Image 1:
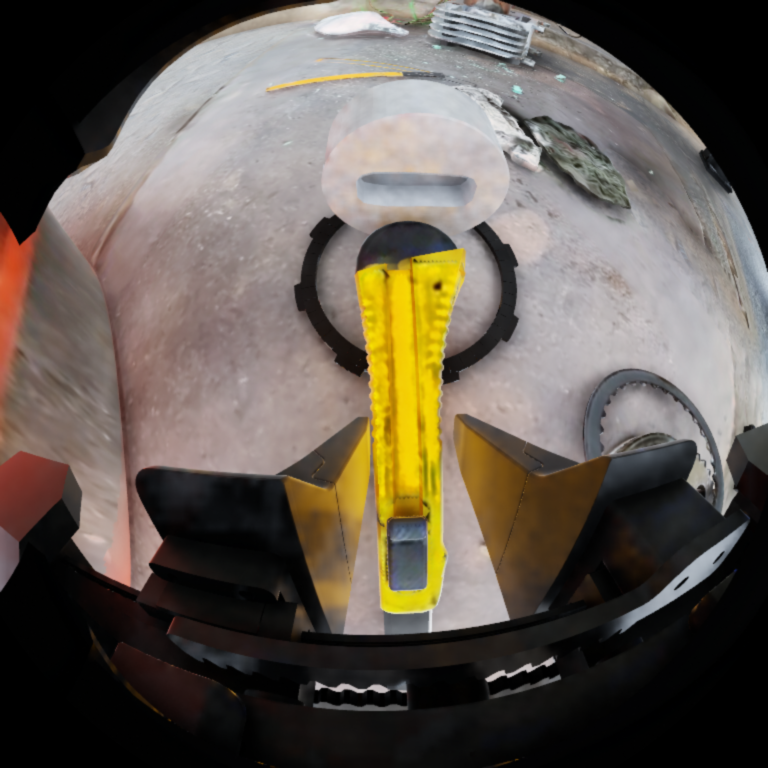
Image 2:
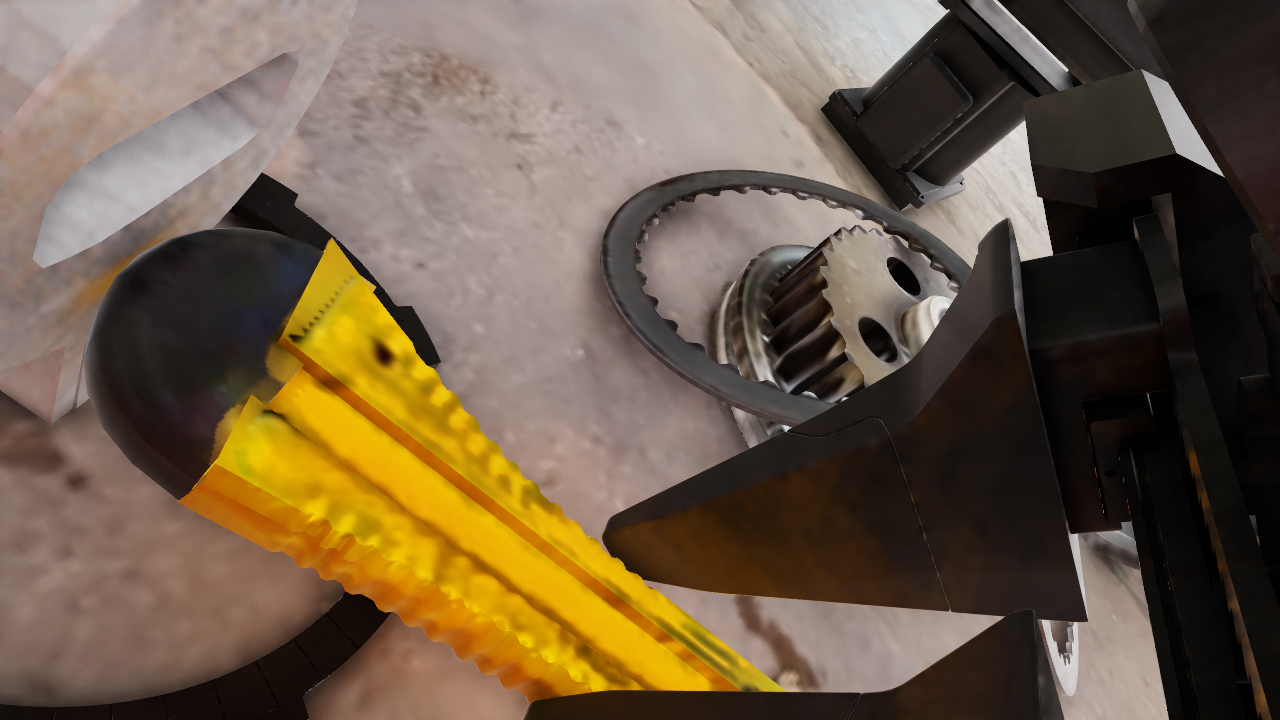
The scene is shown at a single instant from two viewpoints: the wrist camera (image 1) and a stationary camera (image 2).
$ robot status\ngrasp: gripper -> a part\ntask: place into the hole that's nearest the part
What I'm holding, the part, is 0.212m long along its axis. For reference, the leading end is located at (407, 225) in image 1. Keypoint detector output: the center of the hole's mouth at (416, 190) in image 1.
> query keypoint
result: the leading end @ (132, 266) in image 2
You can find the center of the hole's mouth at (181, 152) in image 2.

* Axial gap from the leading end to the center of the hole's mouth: 0.5 mm
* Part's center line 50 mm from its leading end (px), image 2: (431, 492)
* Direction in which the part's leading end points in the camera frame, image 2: [-0.74, -0.63, -0.23]
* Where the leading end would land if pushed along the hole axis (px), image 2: (129, 264)

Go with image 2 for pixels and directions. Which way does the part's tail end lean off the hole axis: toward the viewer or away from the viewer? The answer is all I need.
Away
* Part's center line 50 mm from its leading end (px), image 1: (414, 338)

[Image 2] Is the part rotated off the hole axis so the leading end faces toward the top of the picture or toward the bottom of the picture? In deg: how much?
Up, 1 deg

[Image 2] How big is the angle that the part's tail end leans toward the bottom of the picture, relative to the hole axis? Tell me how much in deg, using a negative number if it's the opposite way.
+1

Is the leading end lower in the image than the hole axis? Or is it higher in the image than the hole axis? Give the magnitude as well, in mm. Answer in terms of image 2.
Lower, 15.0 mm
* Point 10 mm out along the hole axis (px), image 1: (418, 210)

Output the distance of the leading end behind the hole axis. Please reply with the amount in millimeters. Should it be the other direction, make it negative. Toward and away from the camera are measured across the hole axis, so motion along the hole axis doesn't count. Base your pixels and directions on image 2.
+14.7

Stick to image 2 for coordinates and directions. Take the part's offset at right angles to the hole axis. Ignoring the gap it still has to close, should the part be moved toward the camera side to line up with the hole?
Yes
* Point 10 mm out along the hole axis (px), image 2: (251, 206)
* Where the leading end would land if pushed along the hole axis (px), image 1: (406, 224)
